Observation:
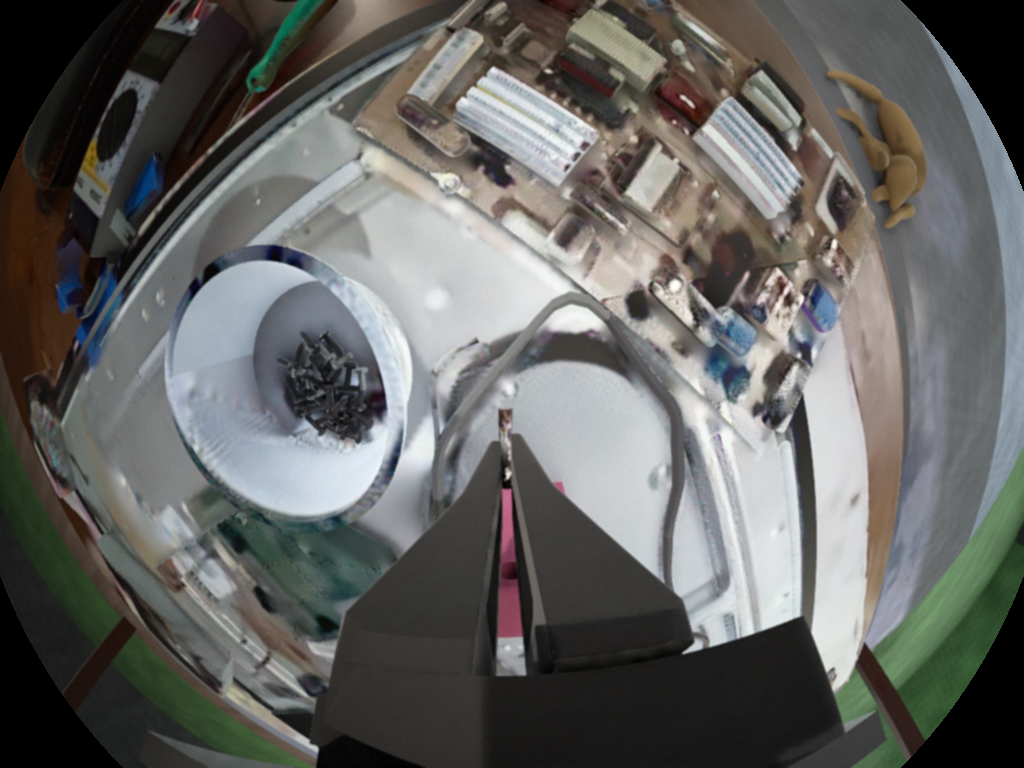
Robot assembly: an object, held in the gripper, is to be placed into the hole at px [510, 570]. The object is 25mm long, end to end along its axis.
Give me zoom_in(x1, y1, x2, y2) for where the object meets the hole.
zoom_in(360, 370, 650, 660)
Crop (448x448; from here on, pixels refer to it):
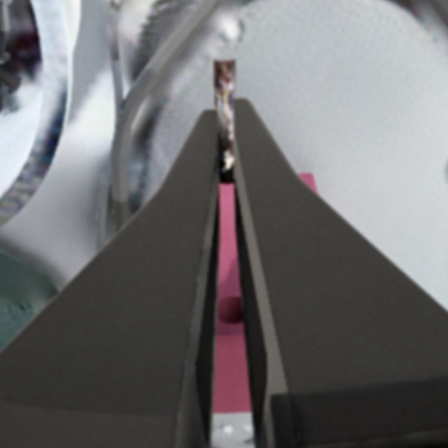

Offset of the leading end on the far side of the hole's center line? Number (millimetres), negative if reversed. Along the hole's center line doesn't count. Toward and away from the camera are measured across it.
+8.0

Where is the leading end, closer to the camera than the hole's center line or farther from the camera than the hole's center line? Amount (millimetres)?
Farther, 8.0 mm

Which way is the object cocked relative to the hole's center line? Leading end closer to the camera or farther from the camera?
Closer

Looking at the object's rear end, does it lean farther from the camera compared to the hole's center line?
Yes
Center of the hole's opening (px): (233, 309)
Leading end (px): (226, 180)
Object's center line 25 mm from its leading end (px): (221, 59)
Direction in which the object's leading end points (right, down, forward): [0.03, 0.99, 0.16]
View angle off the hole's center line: 46.5°
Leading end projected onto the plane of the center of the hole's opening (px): (231, 286)
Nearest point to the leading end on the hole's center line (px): (227, 201)
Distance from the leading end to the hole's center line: 8.0 mm
